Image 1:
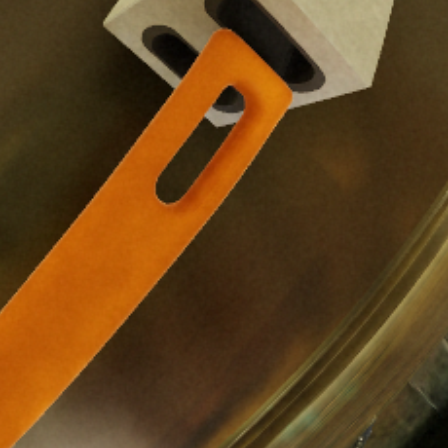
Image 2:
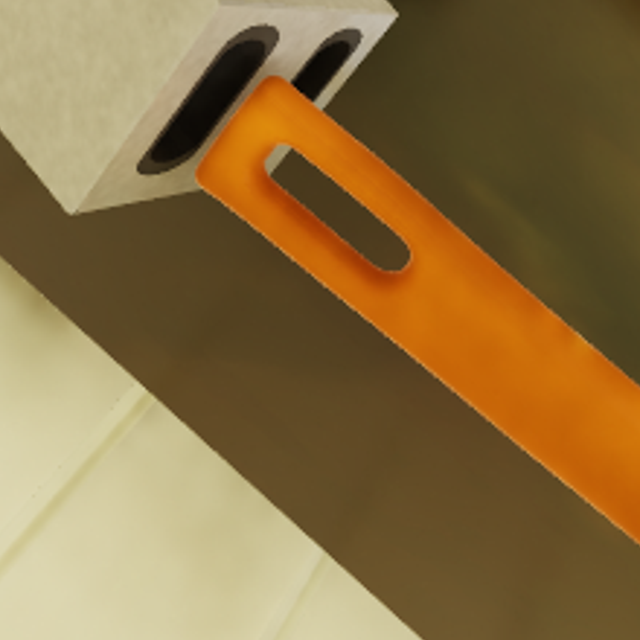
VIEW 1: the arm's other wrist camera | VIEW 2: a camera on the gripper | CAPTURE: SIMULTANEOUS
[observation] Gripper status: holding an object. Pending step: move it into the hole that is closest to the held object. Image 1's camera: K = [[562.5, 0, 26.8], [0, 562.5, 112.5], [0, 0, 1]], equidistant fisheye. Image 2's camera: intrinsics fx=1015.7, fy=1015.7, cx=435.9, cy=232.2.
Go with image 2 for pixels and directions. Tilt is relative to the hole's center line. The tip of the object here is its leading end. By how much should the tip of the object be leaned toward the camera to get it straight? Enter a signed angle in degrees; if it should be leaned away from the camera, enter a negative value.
-15°
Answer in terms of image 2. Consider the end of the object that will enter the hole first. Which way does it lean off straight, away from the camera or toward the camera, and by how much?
Toward the camera, 15°
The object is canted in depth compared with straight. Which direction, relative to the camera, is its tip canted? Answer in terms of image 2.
Toward the camera
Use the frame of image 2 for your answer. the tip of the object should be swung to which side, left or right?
right
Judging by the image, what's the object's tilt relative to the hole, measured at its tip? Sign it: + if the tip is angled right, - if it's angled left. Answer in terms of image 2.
-9°
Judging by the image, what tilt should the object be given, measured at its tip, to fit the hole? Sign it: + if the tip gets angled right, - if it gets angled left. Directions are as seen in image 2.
9°
